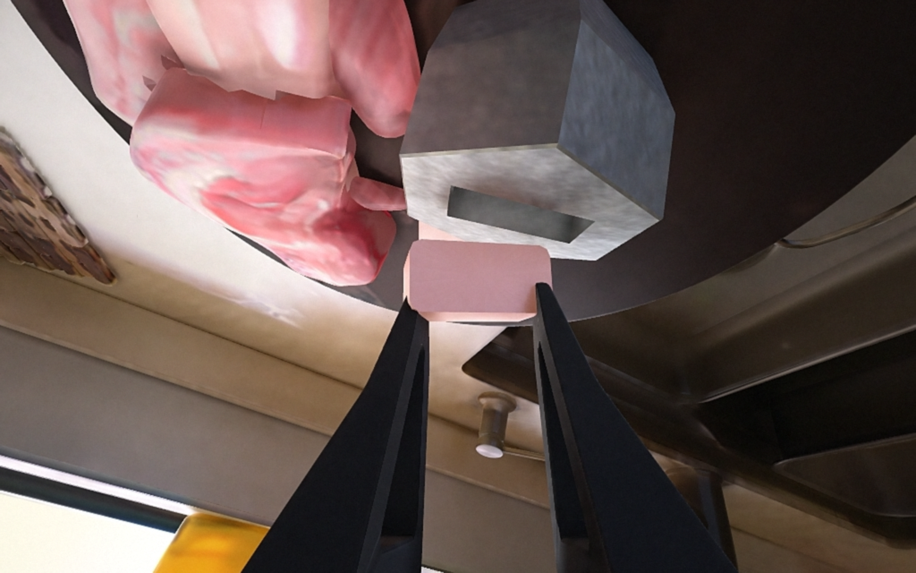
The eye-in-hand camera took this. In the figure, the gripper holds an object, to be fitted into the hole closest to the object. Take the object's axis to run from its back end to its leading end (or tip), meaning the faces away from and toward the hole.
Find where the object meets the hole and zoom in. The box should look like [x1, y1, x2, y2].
[330, 70, 660, 400]
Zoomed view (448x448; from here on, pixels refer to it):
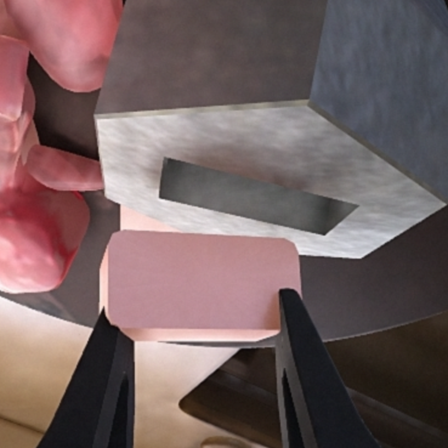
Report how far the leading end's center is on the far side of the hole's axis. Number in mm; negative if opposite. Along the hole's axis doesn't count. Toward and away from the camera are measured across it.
2.9
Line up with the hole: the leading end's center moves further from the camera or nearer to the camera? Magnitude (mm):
2.9 mm nearer
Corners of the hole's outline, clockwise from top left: (163, 156), (361, 204), (322, 237), (158, 198)
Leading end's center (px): (193, 248)
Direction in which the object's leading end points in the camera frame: [-0.02, -0.98, 0.20]
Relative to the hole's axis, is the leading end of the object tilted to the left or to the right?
Left
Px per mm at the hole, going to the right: 4.7
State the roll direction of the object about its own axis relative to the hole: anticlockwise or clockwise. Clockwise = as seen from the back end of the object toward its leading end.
Clockwise
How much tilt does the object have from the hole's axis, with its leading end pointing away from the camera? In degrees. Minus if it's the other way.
-1
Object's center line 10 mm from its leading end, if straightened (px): (184, 292)
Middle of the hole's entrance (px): (250, 200)
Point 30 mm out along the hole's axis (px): (223, 336)
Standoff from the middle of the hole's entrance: 12.1 mm
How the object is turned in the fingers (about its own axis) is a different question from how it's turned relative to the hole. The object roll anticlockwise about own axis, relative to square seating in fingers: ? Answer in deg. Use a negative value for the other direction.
-17
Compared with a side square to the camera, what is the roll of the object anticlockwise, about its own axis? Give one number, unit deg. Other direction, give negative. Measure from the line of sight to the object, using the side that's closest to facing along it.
-15
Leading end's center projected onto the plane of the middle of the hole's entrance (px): (205, 197)
